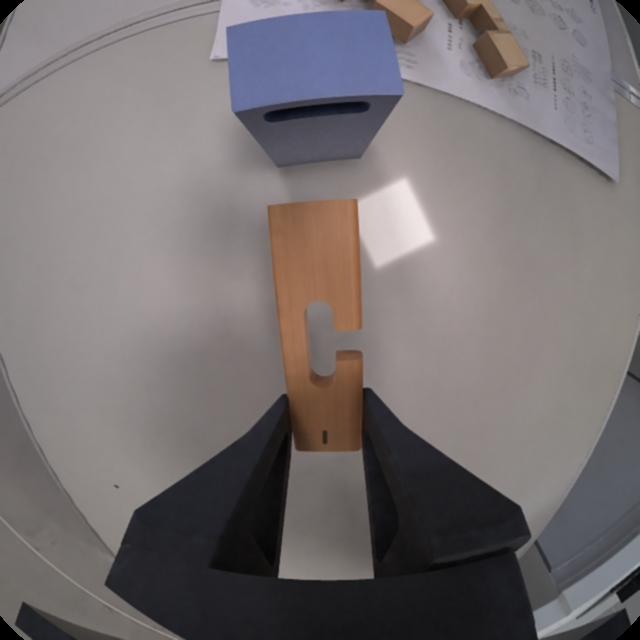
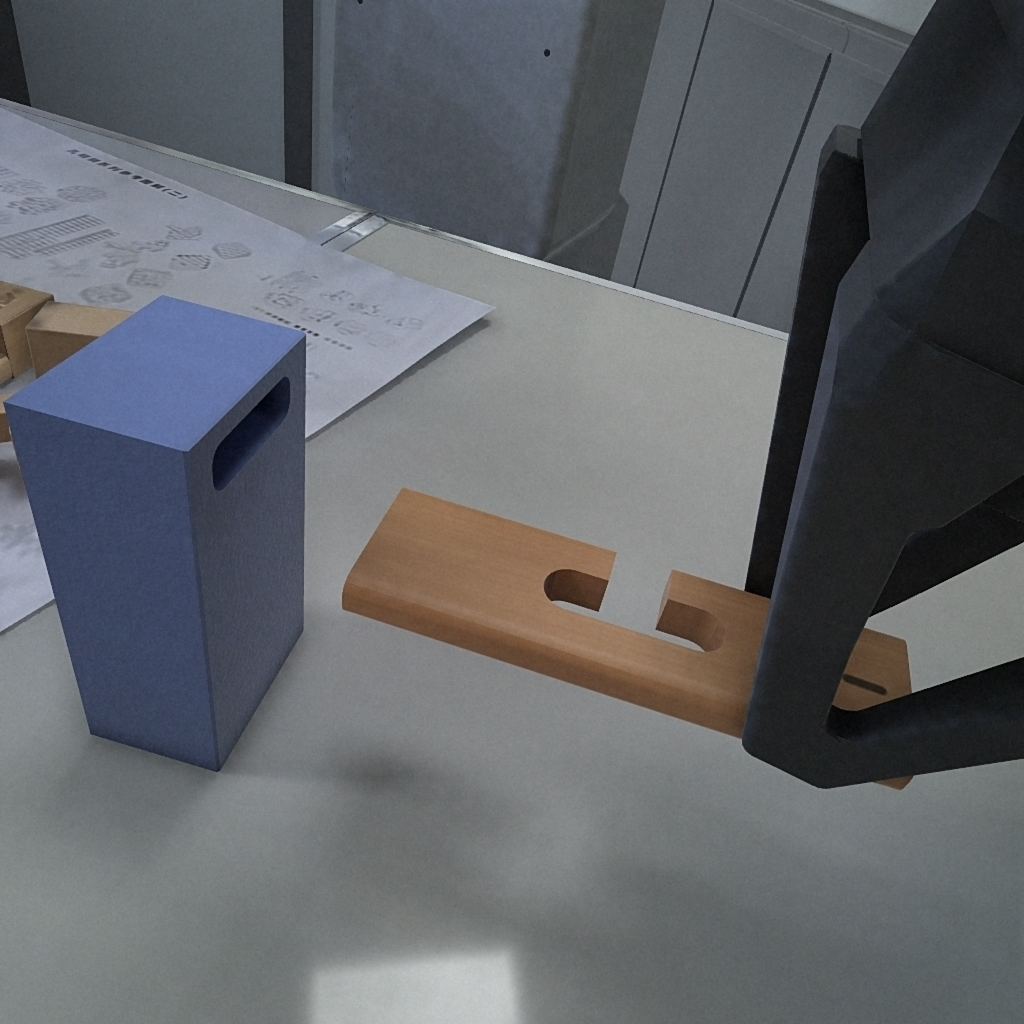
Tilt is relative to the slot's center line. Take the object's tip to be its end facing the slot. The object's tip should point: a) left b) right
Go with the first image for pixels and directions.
a
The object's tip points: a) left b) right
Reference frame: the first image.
b
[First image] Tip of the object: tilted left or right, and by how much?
Right by 3°
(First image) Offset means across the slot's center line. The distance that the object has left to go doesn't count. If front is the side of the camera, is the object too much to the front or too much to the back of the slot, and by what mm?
Too much to the back, 14.1 mm.
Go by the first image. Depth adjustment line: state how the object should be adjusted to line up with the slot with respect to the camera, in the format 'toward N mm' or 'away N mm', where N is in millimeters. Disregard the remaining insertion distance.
toward 14.1 mm
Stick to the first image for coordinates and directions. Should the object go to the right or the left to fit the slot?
It should go to the right.
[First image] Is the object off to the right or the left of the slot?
It's off to the left.
